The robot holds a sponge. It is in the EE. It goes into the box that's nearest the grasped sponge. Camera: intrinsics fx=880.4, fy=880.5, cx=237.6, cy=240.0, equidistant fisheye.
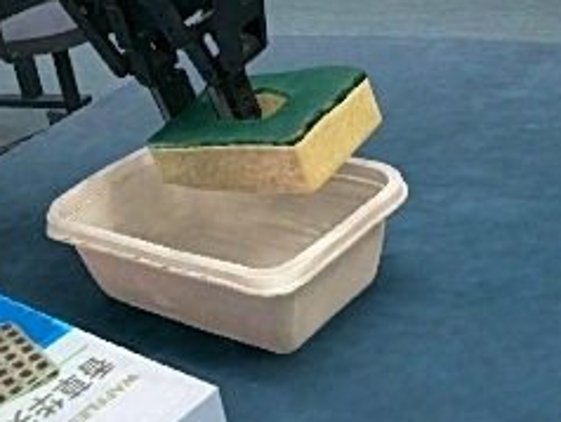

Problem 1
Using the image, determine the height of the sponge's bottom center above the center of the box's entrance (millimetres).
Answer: 17.0 mm
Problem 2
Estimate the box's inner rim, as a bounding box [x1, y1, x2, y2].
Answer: [42, 137, 403, 277]
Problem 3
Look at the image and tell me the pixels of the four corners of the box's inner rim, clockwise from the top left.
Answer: [42, 214], [175, 137], [403, 173], [272, 277]
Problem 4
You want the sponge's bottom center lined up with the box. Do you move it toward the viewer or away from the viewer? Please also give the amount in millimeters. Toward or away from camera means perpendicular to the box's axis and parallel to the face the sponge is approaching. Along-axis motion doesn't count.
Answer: Can't tell exactly from this view: probably between 5.0 mm toward and 9.0 mm away. I'd look again from closer, or from another side.
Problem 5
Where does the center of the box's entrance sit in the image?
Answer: [215, 194]
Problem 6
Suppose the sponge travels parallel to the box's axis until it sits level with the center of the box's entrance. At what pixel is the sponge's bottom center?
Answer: [271, 181]
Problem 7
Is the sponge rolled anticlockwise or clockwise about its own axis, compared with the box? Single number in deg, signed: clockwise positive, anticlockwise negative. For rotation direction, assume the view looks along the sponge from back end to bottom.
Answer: 0
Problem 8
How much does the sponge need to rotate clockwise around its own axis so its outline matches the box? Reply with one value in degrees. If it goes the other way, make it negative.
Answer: 0
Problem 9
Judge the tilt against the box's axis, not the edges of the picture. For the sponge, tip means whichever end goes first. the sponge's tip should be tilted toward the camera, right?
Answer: yes
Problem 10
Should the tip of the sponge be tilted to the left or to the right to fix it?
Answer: The tip should be tilted to the left.
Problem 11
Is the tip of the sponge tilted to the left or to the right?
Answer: The tip is tilted to the right.
